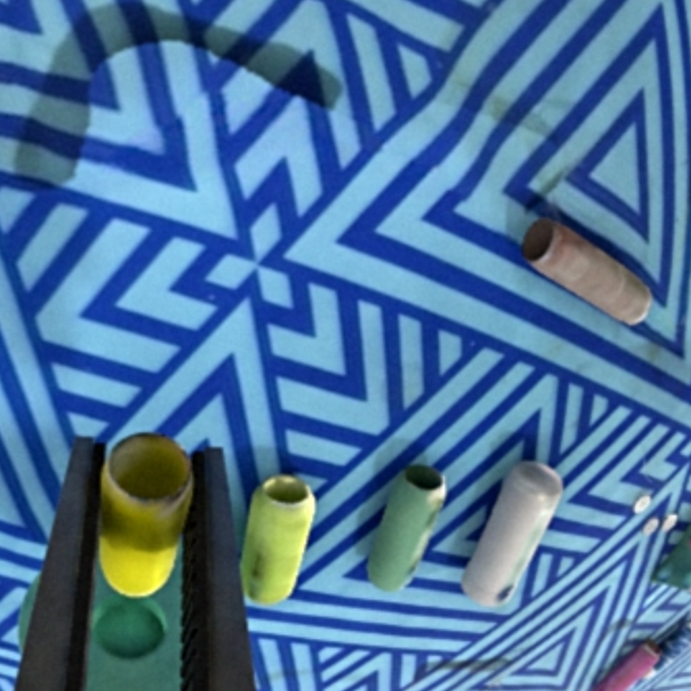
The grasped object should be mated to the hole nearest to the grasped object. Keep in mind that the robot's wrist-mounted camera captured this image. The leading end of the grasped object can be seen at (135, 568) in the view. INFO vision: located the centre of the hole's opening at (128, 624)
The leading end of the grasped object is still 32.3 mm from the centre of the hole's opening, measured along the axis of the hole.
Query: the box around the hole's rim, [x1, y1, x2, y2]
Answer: [91, 592, 166, 659]

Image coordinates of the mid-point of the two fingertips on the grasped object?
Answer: (146, 476)

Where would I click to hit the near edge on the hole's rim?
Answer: (129, 659)

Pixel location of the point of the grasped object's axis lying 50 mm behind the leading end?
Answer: (147, 483)

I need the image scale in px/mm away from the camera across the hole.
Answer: 2.7

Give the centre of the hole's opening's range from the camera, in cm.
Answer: 20.7 cm

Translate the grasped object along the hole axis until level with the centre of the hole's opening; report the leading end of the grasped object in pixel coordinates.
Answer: (135, 610)

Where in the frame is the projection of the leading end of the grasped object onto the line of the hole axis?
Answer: (127, 584)

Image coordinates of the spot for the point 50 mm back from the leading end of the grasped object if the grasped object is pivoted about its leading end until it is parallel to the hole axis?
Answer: (135, 468)

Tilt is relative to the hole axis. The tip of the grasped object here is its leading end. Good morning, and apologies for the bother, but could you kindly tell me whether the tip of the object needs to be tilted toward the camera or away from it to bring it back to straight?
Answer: Toward

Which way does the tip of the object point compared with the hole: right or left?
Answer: Left

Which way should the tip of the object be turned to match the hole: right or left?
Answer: Right

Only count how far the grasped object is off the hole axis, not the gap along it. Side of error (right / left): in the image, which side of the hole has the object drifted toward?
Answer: Right

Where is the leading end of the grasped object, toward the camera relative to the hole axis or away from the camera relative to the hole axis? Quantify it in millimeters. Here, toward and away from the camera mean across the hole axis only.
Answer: away, 6 mm

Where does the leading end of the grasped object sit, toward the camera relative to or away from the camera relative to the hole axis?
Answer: away
